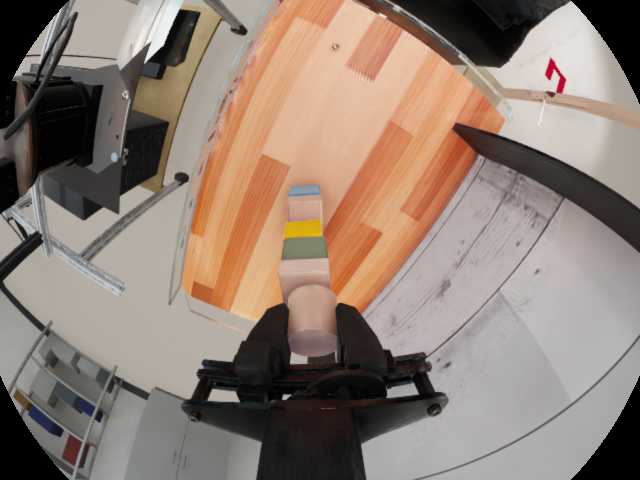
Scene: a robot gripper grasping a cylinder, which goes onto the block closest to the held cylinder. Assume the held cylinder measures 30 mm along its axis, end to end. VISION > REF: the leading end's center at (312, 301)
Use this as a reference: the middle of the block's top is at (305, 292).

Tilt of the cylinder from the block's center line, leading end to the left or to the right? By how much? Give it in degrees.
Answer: 0°

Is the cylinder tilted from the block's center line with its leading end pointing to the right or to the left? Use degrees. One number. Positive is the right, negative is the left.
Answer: 0

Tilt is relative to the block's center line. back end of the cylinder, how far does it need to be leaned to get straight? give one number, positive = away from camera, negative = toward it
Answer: -4°

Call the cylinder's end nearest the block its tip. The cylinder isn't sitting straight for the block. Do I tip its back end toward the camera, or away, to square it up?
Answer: Toward

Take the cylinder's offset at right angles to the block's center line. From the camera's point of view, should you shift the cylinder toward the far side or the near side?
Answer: The near side

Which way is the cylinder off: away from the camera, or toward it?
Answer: away

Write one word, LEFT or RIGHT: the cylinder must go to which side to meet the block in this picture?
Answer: LEFT

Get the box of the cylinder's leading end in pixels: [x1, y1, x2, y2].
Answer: [288, 284, 336, 315]

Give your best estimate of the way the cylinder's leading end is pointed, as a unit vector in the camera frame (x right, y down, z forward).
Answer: [-0.03, -0.57, 0.82]

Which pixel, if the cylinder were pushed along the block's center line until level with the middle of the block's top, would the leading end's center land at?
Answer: (312, 295)
